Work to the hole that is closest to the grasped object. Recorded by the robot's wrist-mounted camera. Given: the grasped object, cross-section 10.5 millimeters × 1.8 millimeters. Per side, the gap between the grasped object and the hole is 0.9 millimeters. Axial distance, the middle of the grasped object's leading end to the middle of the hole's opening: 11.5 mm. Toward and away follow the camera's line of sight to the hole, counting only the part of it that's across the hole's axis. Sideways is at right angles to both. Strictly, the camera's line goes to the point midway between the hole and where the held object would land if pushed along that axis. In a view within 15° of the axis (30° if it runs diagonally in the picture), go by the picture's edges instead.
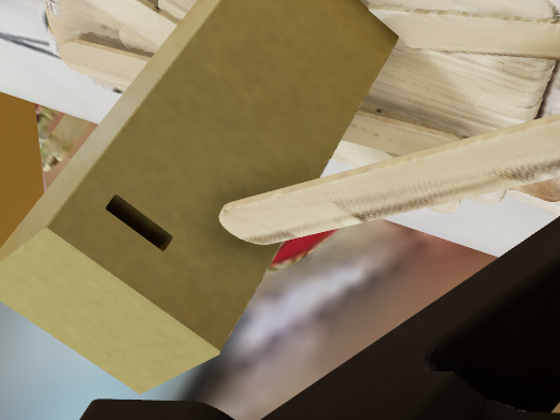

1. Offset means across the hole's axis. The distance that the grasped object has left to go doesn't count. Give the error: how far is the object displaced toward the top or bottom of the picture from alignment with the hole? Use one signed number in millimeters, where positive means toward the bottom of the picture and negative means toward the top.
+9 mm
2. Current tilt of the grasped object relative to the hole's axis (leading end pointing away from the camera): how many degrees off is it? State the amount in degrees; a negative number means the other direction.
0
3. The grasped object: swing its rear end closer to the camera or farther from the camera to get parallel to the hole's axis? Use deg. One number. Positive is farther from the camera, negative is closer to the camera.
0
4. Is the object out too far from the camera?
Yes
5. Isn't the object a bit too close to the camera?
No
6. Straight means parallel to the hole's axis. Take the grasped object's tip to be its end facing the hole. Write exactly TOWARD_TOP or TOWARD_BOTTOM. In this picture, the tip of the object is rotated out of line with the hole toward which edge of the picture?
TOWARD_TOP
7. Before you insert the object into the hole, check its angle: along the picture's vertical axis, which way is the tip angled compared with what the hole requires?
Up
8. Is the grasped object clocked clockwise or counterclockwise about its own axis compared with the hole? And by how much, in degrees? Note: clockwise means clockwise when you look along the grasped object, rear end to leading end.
counterclockwise, 8°
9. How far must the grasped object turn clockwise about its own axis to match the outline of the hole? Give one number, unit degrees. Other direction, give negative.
+8
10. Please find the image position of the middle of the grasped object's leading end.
(231,228)
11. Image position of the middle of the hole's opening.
(139,223)
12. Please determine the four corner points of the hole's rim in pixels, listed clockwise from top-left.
(115,193), (173,237), (163,252), (104,208)
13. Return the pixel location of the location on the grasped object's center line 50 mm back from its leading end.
(448,173)
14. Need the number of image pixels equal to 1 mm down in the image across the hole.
5.9
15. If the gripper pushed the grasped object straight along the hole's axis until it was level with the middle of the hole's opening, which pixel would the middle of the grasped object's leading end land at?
(197,249)
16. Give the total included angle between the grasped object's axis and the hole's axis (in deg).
12°
